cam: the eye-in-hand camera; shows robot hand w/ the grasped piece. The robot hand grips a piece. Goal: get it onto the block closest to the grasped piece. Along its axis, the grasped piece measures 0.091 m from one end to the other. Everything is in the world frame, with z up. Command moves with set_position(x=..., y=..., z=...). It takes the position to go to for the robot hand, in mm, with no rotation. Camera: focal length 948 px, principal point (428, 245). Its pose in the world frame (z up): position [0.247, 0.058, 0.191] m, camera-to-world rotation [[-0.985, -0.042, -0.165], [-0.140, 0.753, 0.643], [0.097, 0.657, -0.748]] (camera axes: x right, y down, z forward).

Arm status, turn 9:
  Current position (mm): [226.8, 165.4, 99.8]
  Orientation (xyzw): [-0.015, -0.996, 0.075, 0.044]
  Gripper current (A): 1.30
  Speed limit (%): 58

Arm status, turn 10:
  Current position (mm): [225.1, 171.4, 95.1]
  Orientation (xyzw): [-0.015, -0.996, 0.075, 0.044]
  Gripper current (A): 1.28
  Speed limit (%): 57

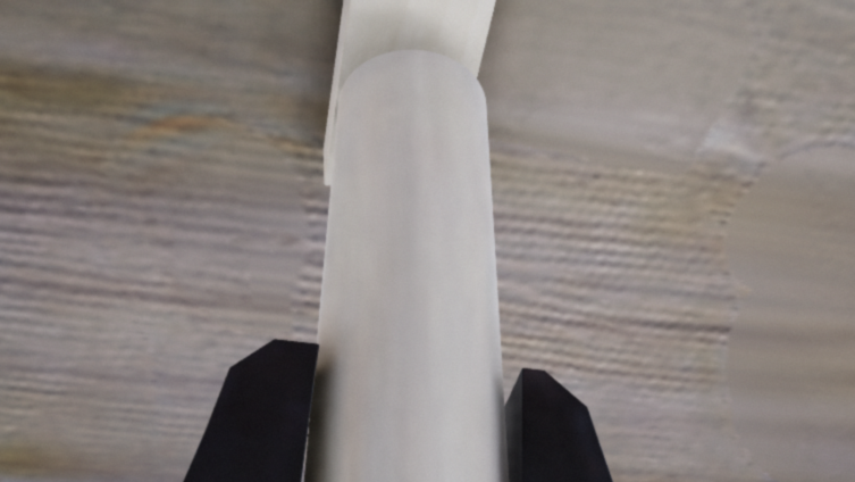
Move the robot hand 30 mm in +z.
set_position(x=225.1, y=171.4, z=125.1)

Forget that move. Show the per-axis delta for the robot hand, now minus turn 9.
[-1.7, 6.0, -4.7]
